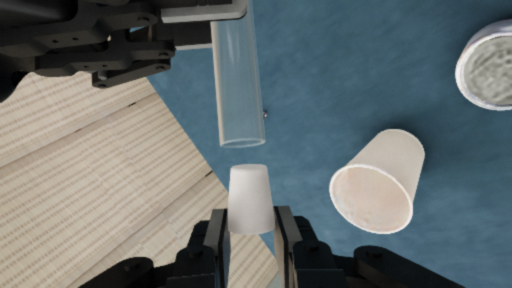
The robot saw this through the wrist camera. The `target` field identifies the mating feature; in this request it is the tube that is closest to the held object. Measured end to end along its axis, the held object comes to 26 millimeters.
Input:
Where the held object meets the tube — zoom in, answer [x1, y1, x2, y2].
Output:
[180, 120, 320, 260]
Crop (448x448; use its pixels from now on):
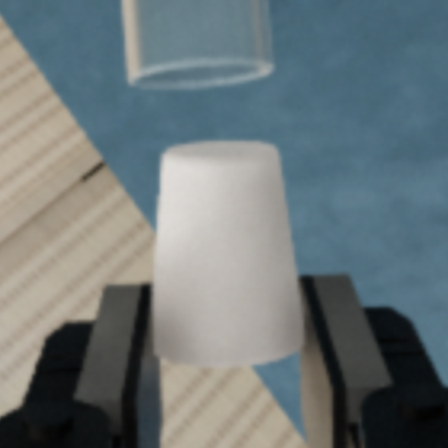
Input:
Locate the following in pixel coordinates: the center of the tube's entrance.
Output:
[201, 77]
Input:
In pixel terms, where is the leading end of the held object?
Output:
[220, 148]
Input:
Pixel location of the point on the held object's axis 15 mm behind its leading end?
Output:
[224, 261]
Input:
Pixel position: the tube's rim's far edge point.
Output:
[202, 87]
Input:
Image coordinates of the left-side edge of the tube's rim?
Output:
[136, 83]
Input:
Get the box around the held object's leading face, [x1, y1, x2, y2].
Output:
[161, 140, 278, 157]
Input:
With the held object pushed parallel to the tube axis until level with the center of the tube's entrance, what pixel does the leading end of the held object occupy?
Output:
[212, 62]
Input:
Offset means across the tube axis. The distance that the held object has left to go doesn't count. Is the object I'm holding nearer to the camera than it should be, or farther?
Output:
It's nearer than it should be.
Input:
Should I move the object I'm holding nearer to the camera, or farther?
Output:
I should move it farther.
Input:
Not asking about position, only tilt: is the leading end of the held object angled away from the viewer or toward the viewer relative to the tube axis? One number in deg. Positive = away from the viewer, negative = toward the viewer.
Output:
-13
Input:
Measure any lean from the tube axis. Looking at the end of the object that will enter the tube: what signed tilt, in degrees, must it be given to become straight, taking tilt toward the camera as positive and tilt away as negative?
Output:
-13°
